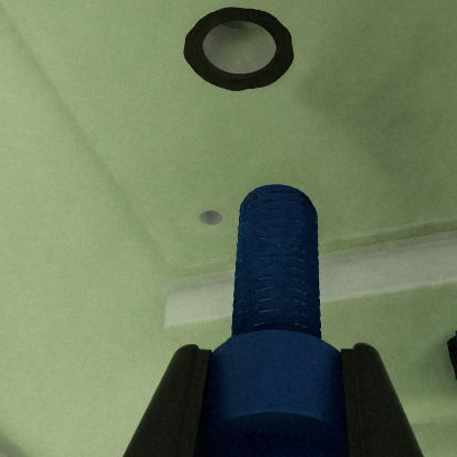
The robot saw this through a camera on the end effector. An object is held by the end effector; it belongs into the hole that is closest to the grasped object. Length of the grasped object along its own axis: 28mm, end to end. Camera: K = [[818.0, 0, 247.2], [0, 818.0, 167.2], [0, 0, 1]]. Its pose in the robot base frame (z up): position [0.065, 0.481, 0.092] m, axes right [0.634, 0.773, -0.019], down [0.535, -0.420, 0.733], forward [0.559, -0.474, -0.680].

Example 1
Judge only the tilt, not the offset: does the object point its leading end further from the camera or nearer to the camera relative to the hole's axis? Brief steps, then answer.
If it were straight, the object would be seen about 50° from end-on
It's seen about 44° from end-on
Its tail end leans 50 - 44 = 6° nearer to the camera, so its leading end points further from the camera
So: further
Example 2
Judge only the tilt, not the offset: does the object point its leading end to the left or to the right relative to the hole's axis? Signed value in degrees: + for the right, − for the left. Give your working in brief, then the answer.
Leading end at (278,212)
20 mm back along its center line: (277,369)
If it were straight, that would be at (279,382)
The difference has a component of 3.5 px to the left
At about 11.17 px/mm, that's 3.5 / 11.17 = 0.3 mm
Its tail end leans asin(0.3 / 20) = 1° that way, so its leading end points to the right
So: +1
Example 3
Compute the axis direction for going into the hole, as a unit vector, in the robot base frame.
[0.00, 0.00, -1.00]
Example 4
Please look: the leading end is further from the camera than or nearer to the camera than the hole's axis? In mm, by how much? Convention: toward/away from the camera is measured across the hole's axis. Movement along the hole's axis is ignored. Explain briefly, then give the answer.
Leading end at (278,212), hole at (239,50)
Gap along the axis ≈ 20.2 mm
Pushed straight in, it lands at (277,86)
Its miss has a component of 35.6 px further from the camera
Scale that way ≈ 6.33 px/mm
Offset = 35.6 / 6.33 = 5.6 mm
So: further, 5.6 mm
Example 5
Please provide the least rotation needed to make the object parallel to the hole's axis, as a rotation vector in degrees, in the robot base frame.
[3, 5, 0]
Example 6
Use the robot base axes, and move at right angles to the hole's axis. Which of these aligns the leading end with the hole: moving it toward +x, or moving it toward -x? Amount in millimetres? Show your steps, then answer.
Move to the right ≈ -4.7 mm, along [0.63, 0.77, 0.00]
Move further from the camera ≈ -5.6 mm, along [0.77, -0.63, 0.00]
x: -4.7 × 0.63 + -5.6 × 0.77 = -7.3 mm
So: -x, 7.3 mm
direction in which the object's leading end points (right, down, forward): [0.03, -0.66, 0.75]
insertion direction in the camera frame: [0.02, -0.73, 0.68]
